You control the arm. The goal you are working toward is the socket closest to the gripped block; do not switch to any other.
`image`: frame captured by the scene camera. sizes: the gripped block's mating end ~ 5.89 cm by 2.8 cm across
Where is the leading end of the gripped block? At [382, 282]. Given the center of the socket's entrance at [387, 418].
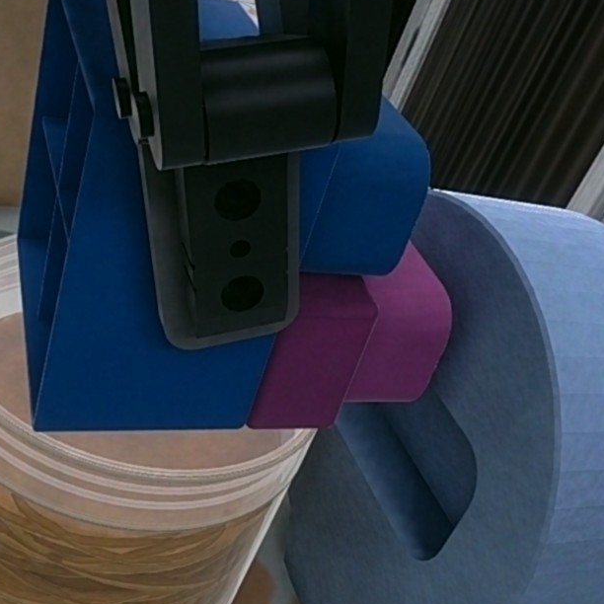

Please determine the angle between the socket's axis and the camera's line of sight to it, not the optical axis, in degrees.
55°
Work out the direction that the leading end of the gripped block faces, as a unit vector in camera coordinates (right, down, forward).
[0.91, 0.05, 0.42]
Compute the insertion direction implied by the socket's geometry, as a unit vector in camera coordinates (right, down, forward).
[0.87, 0.05, 0.50]
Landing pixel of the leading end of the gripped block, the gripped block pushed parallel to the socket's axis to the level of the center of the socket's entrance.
[400, 283]
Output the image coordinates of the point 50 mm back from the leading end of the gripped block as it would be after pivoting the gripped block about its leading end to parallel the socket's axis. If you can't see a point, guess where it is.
[170, 264]
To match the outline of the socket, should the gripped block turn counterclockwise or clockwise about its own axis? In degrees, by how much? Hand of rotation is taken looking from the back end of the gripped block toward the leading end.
Clockwise, 1°
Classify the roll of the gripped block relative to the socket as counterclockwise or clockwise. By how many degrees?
Counterclockwise, 1°
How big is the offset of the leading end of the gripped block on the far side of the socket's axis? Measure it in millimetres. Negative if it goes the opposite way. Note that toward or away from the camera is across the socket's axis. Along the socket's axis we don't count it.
-3
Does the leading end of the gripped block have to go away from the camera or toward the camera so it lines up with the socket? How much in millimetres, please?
Away, 3 mm
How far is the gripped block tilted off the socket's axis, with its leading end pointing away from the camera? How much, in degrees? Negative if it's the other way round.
-5
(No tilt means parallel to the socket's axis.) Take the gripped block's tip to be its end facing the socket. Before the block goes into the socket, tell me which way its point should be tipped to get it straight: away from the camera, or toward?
Away
